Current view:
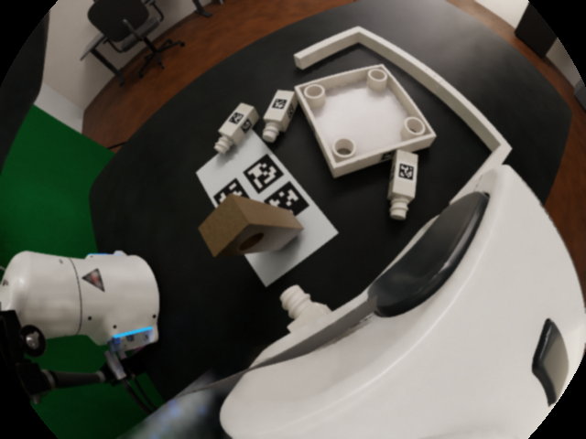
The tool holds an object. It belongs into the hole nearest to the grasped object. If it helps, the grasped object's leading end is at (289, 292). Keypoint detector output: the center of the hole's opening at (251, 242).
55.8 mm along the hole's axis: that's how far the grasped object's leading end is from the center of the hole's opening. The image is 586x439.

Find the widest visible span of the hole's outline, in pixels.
30

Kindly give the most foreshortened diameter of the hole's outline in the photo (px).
9

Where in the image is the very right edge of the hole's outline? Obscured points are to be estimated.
(263, 233)

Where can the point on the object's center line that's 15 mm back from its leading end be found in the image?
(299, 305)

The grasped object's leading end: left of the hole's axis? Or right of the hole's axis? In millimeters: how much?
2.0 mm right

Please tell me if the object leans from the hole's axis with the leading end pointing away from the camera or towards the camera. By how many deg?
20.1 deg away

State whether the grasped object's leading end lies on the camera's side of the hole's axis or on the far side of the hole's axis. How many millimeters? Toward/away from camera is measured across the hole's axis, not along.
Can't tell exactly from this view: probably between 8.0 mm to the camera's side and 4.0 mm to the far side. I'd look again from closer, or from another side.

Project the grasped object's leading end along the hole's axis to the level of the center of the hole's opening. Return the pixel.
(253, 241)

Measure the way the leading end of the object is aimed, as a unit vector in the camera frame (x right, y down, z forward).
[-0.57, -0.58, 0.58]
